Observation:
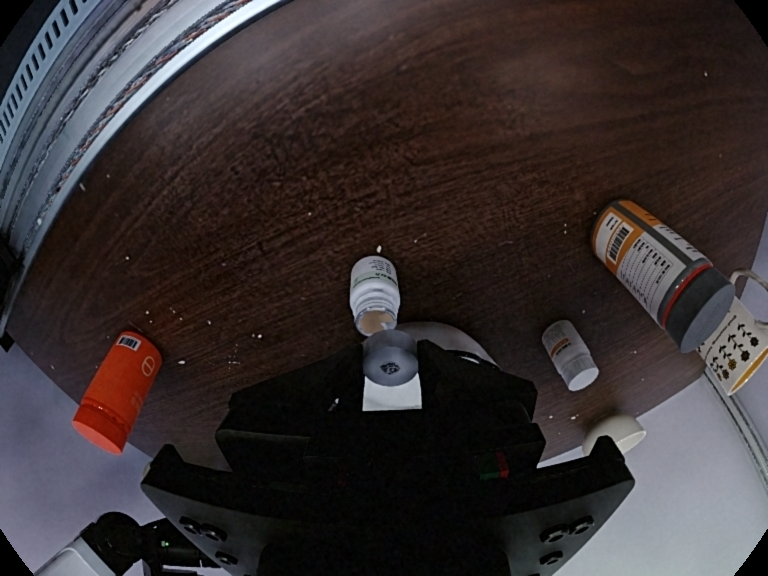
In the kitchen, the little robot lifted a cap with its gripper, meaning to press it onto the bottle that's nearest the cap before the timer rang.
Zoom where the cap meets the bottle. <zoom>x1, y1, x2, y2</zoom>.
<zoom>330, 280, 450, 400</zoom>
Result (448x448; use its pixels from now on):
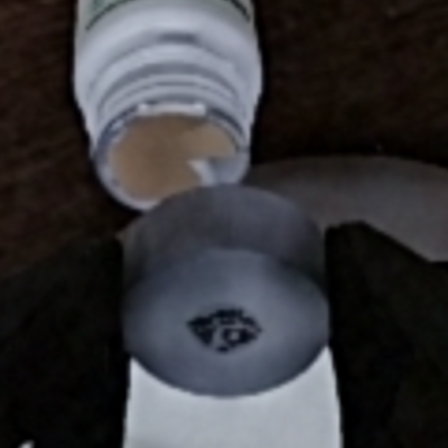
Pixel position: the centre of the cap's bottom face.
[225, 263]
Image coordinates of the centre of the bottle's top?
[172, 161]
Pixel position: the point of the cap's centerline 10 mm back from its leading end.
[225, 319]
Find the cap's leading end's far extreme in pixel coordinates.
[229, 336]
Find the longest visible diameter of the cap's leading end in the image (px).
205 px
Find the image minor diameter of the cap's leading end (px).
153 px
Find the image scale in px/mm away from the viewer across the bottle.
5.1
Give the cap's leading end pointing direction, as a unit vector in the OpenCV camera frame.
[0.02, -0.50, 0.87]
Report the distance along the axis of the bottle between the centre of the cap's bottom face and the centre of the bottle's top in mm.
25 mm
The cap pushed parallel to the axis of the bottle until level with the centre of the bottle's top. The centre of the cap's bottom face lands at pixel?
[213, 130]
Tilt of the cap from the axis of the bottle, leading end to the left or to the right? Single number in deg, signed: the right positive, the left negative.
4
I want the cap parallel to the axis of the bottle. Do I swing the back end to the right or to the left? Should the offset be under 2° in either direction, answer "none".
right
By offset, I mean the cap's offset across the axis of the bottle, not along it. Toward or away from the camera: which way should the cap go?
Away from the camera
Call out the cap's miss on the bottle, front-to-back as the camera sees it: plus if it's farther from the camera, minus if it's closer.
-5 mm
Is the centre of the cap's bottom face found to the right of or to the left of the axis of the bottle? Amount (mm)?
right, 6 mm
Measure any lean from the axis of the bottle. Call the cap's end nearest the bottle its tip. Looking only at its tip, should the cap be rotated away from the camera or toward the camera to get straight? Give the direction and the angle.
Toward the camera, 7°
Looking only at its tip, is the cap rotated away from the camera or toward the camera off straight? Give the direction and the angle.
Away from the camera, 7°
